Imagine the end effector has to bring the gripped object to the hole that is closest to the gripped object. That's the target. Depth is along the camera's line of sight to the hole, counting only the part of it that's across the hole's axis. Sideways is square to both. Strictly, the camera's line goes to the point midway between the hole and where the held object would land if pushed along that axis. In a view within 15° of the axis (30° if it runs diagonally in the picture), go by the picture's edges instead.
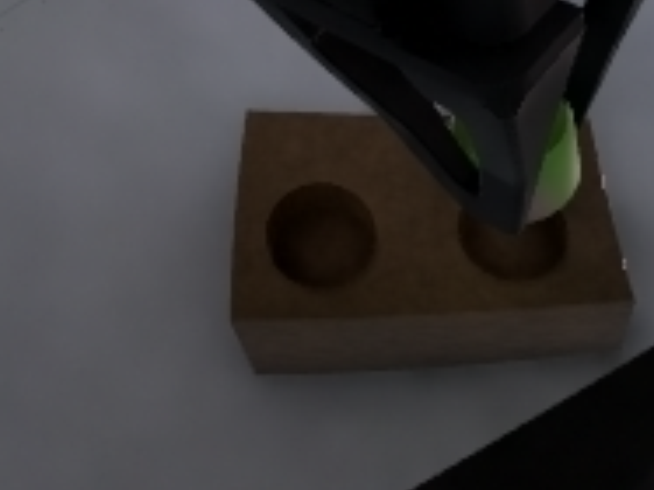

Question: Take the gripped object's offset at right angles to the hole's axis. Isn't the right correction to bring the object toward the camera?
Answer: No

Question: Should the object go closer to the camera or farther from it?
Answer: Farther

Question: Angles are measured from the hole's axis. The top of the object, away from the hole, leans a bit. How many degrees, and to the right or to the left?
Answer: 13° to the left

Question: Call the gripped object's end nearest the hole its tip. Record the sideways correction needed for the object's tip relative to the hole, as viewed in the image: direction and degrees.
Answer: Left, 13°

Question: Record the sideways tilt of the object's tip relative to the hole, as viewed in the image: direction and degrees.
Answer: Right, 13°
